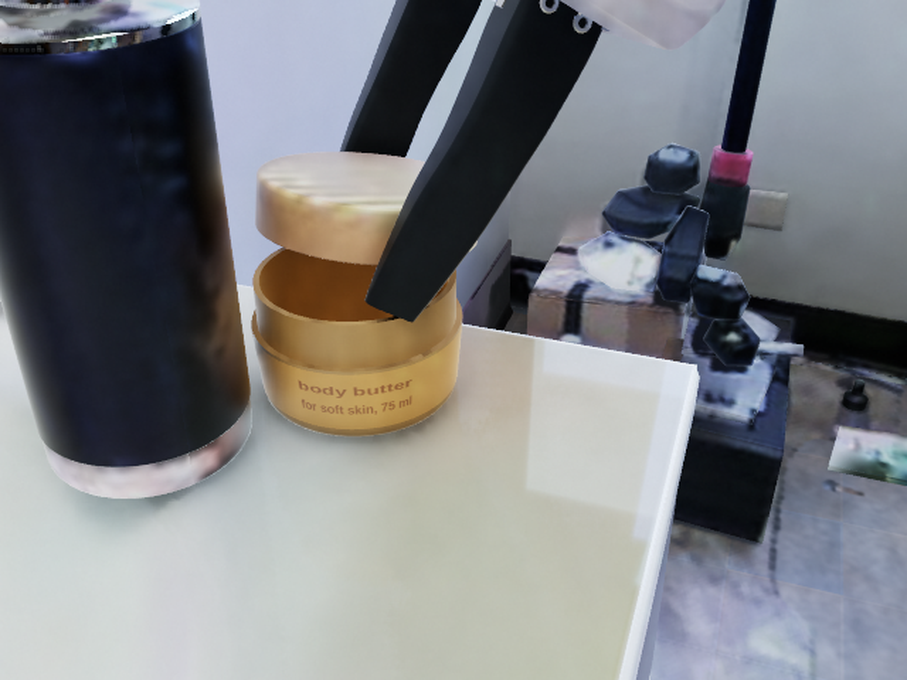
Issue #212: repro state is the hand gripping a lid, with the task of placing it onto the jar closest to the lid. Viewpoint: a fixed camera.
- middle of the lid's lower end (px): [367, 229]
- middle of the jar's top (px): [355, 273]
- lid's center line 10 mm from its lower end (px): [369, 199]
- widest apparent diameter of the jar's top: 204 px
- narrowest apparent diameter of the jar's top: 94 px
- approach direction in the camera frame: [0.00, 0.85, 0.52]
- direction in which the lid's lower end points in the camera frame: [-0.11, 0.92, 0.39]
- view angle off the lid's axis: 73°
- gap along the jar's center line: 10.5 mm
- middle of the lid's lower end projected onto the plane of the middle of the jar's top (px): [369, 258]

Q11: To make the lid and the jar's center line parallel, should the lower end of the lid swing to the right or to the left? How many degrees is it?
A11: 7° right

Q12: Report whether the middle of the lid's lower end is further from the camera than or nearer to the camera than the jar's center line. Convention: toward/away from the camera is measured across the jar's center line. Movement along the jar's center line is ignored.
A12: further

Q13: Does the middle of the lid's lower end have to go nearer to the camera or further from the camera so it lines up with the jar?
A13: nearer

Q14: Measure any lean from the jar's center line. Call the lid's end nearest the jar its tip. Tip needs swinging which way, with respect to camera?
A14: Away from the camera.

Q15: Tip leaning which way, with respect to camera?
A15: Toward the camera.

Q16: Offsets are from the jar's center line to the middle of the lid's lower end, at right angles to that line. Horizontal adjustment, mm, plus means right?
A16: -4.8 mm

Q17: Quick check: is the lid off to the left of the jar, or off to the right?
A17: It's off to the right.
